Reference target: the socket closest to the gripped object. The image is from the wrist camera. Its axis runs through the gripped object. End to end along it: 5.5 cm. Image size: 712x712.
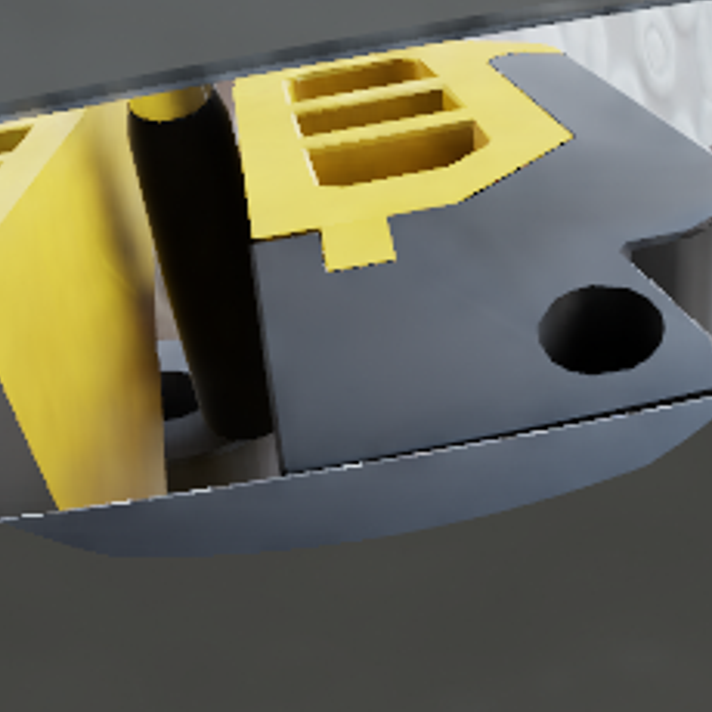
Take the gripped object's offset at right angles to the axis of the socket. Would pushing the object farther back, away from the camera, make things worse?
No

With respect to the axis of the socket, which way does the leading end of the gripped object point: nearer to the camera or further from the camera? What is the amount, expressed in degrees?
further, 17°

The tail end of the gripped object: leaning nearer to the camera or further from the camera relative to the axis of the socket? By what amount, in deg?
nearer, 17°

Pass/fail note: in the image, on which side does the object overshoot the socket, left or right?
Right

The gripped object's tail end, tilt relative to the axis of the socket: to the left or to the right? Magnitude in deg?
left, 7°

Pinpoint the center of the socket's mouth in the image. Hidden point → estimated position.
x=159, y=395

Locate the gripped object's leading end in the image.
x=247, y=403

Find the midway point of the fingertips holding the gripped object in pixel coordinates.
x=183, y=107

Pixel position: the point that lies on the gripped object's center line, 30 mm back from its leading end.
x=191, y=182

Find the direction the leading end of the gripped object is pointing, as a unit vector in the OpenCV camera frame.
[0.15, 0.76, 0.63]

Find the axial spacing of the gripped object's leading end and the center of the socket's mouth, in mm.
2.2 mm

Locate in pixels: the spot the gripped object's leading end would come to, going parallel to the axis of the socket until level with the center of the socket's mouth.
x=249, y=420
